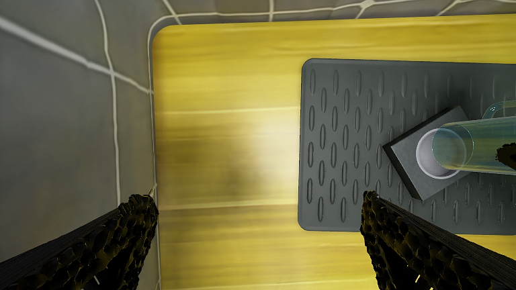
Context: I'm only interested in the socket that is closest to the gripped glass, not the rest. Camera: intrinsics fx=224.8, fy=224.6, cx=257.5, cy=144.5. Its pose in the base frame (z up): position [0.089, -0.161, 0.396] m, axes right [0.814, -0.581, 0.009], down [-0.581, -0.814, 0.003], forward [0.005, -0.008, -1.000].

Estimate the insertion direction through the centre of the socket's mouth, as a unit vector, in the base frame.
[0.00, 0.00, -1.00]
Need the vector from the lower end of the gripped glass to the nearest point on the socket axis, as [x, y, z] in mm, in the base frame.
[-17.1, -2.8, 0.0]
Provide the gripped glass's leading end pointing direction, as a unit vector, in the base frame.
[-0.09, 0.04, -0.99]
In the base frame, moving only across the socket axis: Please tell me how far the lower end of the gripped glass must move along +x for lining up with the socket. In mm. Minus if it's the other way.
-17
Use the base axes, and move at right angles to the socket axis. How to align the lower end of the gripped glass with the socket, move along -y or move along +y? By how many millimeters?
-y, 3 mm
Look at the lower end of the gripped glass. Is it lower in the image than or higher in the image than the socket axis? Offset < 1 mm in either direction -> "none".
higher
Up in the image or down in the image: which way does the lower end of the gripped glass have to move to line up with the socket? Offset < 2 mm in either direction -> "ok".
down
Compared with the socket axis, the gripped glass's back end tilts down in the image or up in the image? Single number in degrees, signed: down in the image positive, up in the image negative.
-1
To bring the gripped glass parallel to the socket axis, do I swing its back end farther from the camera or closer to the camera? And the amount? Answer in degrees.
closer, 6°
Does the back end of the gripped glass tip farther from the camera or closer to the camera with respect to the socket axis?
farther
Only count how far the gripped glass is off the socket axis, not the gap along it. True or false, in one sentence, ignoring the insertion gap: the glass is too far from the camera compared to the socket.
True, it is too far from the camera.
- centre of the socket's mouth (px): [441, 153]
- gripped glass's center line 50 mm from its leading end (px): [487, 145]
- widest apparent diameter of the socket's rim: 47 px
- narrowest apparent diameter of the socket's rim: 46 px
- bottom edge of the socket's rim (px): [440, 176]
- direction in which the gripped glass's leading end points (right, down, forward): [-0.11, 0.01, 0.99]
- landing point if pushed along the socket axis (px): [448, 146]
